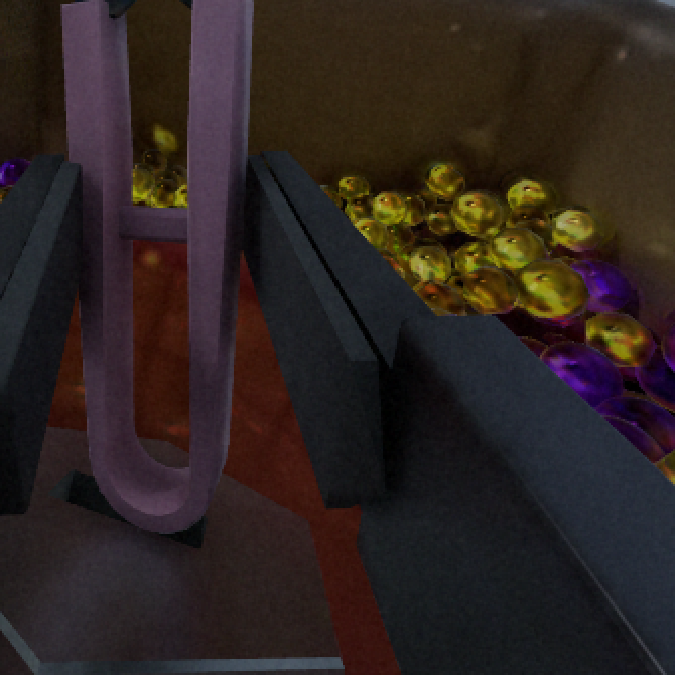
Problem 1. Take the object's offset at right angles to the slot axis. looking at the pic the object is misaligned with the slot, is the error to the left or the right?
to the right
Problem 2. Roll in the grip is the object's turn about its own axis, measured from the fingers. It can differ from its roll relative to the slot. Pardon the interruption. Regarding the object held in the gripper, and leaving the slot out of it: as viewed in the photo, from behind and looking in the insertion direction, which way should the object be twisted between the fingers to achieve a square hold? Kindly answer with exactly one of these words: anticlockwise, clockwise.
anticlockwise
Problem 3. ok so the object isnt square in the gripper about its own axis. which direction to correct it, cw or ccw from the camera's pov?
ccw
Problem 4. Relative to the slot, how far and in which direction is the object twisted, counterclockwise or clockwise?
It's twisted 9° clockwise.
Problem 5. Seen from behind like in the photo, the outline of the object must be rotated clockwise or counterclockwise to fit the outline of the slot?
counterclockwise
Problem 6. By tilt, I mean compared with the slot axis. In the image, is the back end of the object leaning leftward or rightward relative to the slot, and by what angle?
Leftward, 12°
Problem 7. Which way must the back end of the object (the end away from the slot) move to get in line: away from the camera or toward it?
Away from the camera
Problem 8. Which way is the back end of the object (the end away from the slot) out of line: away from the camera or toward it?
Toward it
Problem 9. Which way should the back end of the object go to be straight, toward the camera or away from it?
Away from the camera, by 16°.
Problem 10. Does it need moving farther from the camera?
Yes.
